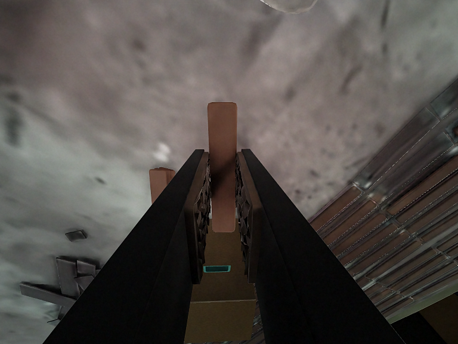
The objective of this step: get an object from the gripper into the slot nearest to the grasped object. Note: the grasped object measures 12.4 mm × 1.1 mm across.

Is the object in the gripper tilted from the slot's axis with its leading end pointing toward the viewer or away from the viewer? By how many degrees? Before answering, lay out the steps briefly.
If it were straight, the object would be seen about 45° from end-on
It's seen about 49° from end-on
Its back end leans 49 - 45 = 4° away from the viewer, so its leading end points toward the viewer
Answer: 4° toward

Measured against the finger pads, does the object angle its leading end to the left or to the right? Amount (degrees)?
0°

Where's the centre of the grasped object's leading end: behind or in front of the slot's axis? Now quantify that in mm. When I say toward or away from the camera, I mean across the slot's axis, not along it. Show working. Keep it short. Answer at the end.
Leading end at (223, 232), slot at (217, 268)
Gap along the axis ≈ 33.0 mm
Pushed straight in, it lands at (223, 272)
Its miss has a component of 3.4 px toward the viewer
Scale that way ≈ 1.49 px/mm
Offset = 3.4 / 1.49 = 2.3 mm
Answer: 2.3 mm in front

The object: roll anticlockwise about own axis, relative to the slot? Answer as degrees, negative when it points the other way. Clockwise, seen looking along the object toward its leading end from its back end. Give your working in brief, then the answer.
Across its leading end, its midline runs from (212, 232) to (234, 232)
Matched to the slot, that would run from (212, 232) to (234, 231)
So it's rolled about 2° clockwise
Answer: -2

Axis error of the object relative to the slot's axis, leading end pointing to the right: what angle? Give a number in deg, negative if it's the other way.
1
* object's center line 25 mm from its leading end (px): (223, 191)
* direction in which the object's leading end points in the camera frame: [0.00, 0.93, 0.37]
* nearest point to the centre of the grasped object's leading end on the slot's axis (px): (216, 229)
